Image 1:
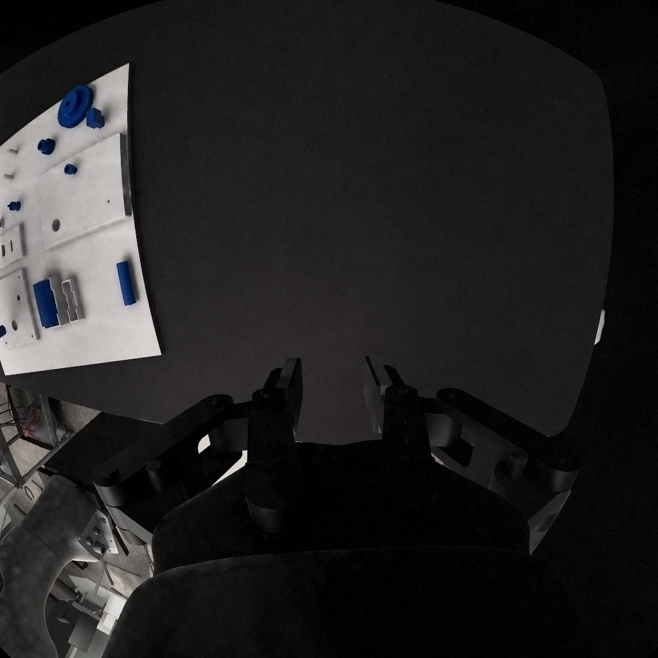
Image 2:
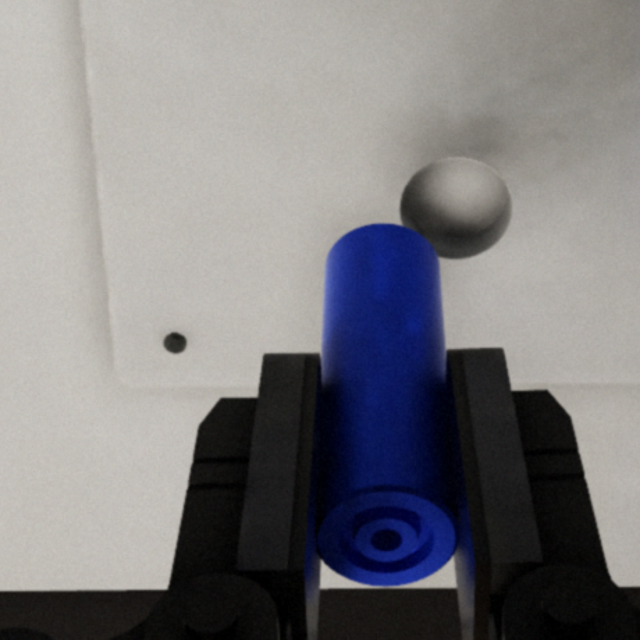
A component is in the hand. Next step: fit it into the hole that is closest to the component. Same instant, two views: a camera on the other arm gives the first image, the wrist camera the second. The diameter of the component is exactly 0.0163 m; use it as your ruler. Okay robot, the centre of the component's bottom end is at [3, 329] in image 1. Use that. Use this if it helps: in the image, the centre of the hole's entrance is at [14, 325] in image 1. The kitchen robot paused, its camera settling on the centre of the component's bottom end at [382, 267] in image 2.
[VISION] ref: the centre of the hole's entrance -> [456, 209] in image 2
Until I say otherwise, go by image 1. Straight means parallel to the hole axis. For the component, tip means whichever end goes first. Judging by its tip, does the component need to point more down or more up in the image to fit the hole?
down
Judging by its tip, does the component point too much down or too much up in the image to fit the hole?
up
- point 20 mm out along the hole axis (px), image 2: [463, 272]
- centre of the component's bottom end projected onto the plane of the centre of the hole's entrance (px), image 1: [11, 326]
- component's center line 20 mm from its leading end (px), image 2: [383, 363]
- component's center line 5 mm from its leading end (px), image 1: [1, 331]
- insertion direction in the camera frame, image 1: [-0.02, -0.26, 0.96]
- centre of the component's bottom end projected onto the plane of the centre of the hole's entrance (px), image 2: [382, 212]
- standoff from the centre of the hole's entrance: 17.7 mm
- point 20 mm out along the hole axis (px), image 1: [5, 328]
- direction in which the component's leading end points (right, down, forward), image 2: [-0.02, -0.52, 0.86]
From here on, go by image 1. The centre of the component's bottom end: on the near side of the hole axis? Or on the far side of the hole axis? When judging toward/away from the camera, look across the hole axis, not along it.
far side
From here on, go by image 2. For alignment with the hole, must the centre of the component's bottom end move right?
yes
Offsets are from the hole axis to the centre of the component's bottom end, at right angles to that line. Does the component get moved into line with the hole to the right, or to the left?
right
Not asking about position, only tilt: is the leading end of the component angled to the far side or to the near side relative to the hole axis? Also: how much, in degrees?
9 degrees to the near side
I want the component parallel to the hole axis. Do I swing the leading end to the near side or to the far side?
far side
